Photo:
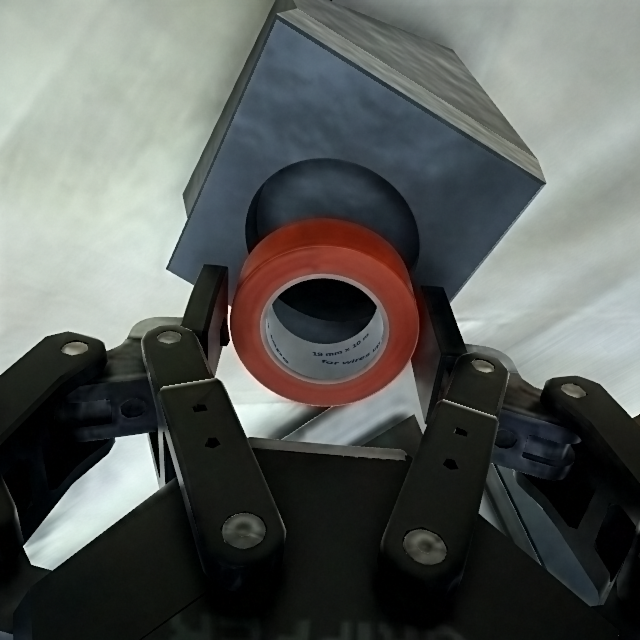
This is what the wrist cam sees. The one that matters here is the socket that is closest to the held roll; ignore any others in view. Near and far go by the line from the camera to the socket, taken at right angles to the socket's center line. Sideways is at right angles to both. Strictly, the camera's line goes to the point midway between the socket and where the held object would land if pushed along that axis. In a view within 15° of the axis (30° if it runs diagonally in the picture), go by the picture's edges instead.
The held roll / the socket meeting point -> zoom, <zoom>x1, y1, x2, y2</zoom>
<zoom>70, 40, 460, 430</zoom>
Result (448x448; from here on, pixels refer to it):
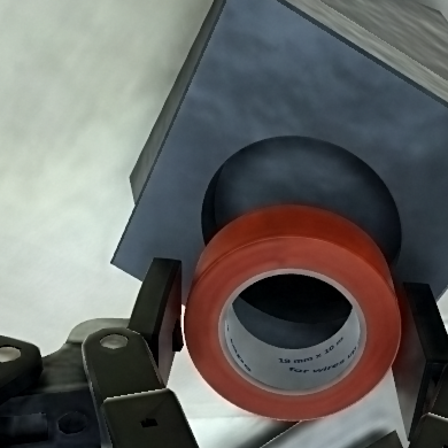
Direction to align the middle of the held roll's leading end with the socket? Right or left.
Left
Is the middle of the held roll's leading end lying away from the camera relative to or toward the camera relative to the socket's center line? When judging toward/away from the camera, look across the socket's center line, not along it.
Away
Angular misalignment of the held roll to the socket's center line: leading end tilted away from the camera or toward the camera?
Away
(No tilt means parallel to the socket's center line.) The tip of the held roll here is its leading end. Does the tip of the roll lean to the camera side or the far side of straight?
It leans to the far side, by 5.1°.
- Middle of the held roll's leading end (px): (292, 296)
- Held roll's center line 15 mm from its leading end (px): (291, 324)
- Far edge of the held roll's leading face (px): (258, 372)
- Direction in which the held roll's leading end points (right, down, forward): [0.01, -0.50, 0.87]
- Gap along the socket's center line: 8.5 mm
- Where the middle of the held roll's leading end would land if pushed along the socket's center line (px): (298, 281)
